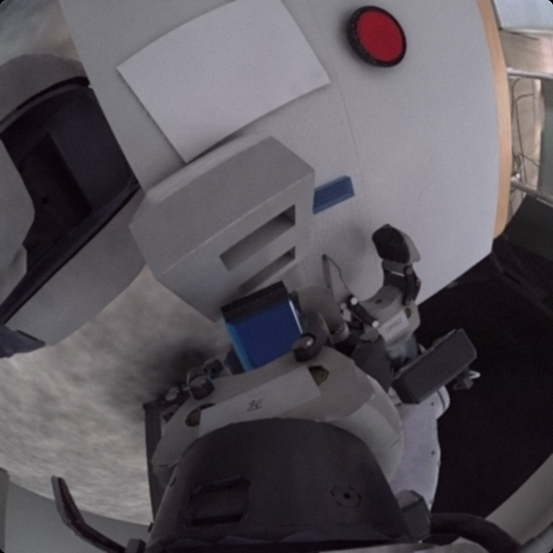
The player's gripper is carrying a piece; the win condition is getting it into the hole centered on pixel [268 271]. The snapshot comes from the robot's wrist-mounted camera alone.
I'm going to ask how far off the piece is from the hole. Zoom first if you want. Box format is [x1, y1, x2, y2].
[120, 170, 330, 380]
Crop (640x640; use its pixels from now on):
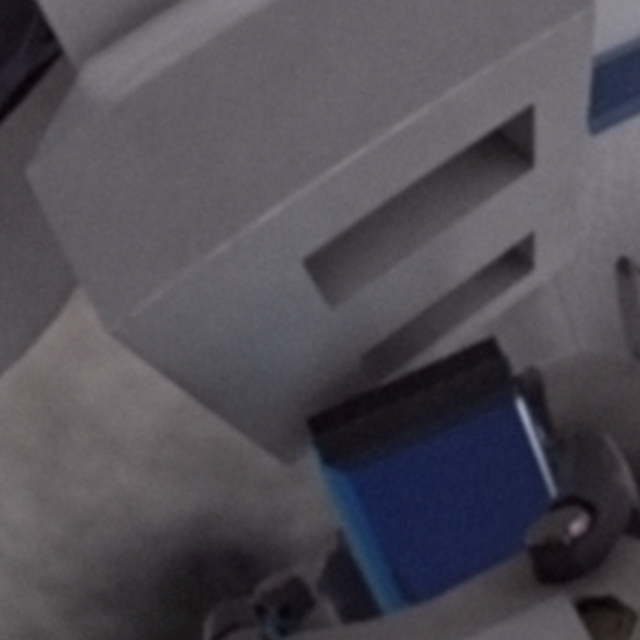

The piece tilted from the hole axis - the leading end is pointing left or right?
right

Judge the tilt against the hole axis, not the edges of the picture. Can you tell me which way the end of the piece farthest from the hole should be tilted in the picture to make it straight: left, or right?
Right

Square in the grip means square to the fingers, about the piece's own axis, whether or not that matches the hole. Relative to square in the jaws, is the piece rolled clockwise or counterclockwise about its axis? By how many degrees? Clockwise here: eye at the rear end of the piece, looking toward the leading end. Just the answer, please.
clockwise, 1.1 degrees

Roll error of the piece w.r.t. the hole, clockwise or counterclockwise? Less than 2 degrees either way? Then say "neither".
counterclockwise

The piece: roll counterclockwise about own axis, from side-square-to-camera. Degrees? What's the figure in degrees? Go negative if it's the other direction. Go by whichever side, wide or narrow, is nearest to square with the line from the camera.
7.0

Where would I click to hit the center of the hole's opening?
(452, 310)

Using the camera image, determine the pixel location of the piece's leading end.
(406, 383)

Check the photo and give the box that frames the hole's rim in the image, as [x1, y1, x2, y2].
[358, 229, 535, 386]

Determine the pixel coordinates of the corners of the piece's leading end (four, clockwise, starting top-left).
(304, 416), (493, 331), (502, 352), (328, 429)

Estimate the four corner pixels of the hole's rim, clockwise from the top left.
(358, 357), (535, 229), (534, 270), (376, 386)

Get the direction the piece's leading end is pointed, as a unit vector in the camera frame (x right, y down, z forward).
[-0.39, -0.87, 0.32]

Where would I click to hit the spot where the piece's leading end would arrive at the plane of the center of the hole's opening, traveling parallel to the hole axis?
(386, 358)
